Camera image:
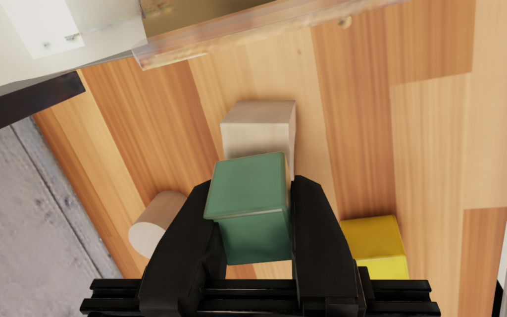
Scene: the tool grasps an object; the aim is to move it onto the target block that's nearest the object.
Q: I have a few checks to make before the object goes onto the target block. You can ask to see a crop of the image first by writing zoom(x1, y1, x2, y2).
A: zoom(100, 0, 400, 300)
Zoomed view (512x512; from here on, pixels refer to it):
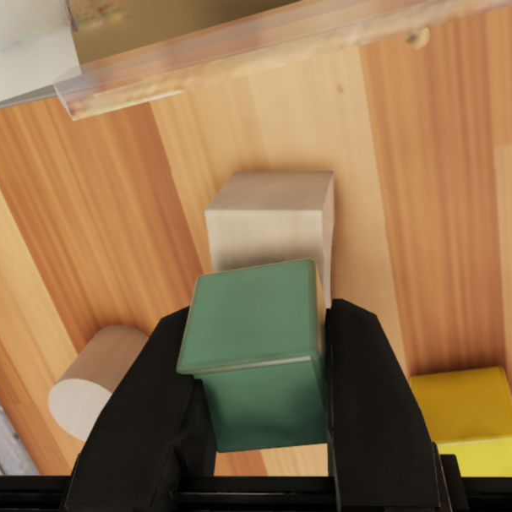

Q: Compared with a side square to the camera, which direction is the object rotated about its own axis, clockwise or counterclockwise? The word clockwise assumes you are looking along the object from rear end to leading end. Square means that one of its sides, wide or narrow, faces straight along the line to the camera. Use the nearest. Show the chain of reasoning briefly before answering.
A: Across its leading end, its midline runs from (212, 316) to (325, 300)
Square to the camera, that would run from (210, 304) to (325, 312)
So it's rolled about 16° counterclockwise
So: Counterclockwise

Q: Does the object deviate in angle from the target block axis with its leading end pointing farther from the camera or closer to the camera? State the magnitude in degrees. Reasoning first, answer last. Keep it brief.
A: If it were straight, the object would be seen about 35° from end-on
It's seen about 43° from end-on
Its rear end leans 43 - 35 = 8° farther from the camera, so its leading end points closer to the camera
So: 8 degrees closer

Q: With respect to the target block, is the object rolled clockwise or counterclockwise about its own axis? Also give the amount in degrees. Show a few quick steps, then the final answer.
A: Across its leading end, its midline runs from (212, 316) to (325, 300)
Matched to the target block, that would run from (211, 311) to (326, 306)
So it's rolled about 8° counterclockwise
So: 8 degrees counterclockwise

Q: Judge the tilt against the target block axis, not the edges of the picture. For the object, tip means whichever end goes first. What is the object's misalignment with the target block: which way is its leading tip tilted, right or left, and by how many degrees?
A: Left, 11 degrees

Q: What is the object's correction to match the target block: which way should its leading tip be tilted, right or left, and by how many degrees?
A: Right, 11 degrees

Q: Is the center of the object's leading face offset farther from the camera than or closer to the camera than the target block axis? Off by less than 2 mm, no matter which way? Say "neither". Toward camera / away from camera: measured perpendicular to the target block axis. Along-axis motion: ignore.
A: Closer

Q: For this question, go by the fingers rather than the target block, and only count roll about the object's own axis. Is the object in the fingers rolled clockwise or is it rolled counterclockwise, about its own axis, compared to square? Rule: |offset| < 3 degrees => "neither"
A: Counterclockwise
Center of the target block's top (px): (270, 318)
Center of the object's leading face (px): (267, 308)
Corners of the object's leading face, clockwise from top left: (195, 273), (314, 254), (334, 341), (228, 354)
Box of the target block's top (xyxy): [202, 209, 328, 411]
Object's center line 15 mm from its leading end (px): (264, 354)
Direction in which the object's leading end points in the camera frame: [0.06, -0.62, 0.78]
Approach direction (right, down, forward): [0.21, -0.47, 0.86]
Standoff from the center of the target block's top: 8.4 mm
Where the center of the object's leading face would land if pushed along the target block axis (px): (274, 291)
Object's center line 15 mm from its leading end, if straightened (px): (254, 345)
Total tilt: 13 degrees
